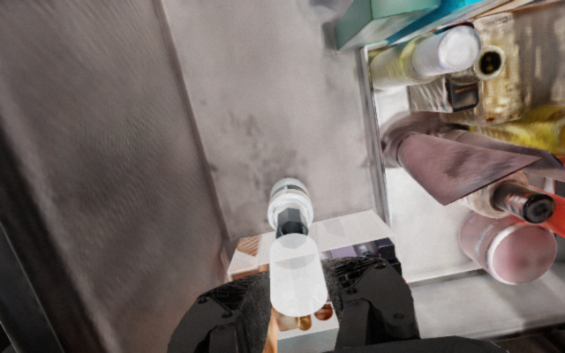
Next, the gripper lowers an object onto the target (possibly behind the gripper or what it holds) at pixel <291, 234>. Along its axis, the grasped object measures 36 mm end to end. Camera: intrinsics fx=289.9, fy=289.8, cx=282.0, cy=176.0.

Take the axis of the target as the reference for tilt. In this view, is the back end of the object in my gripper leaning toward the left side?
No

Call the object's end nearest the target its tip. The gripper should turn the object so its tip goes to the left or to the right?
So the tip goes to the right.

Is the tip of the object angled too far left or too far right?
Too far left

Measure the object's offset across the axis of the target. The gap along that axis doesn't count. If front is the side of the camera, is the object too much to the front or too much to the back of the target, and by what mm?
Too much to the front, 4.5 mm.

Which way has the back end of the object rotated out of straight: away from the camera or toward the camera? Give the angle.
Away from the camera, 15°

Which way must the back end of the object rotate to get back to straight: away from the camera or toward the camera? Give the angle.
Toward the camera, 15°
